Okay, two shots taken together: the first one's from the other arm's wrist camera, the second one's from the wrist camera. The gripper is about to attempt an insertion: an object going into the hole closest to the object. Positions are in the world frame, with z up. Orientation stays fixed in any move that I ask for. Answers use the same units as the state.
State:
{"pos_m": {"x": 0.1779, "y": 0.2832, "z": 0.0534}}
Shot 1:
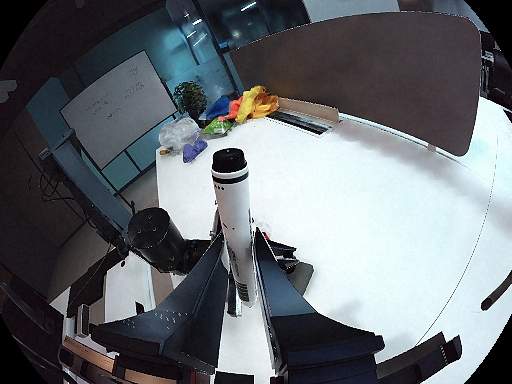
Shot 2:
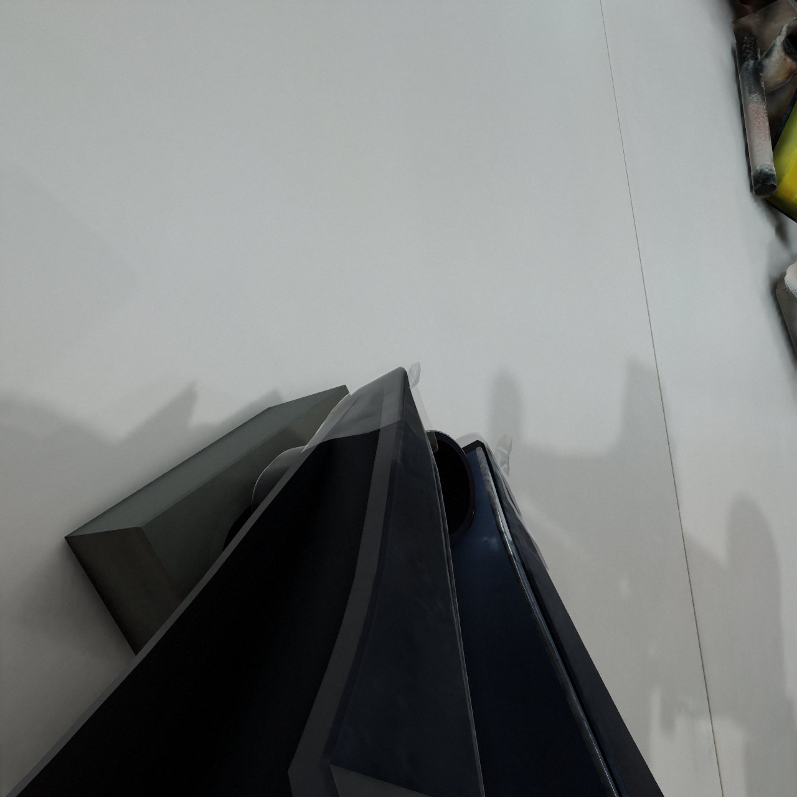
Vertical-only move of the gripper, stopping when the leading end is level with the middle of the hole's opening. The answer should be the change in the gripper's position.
{"x": 0.0000, "y": 0.0000, "z": -0.0068}
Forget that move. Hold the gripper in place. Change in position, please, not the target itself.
{"x": 0.0000, "y": 0.0000, "z": 0.0000}
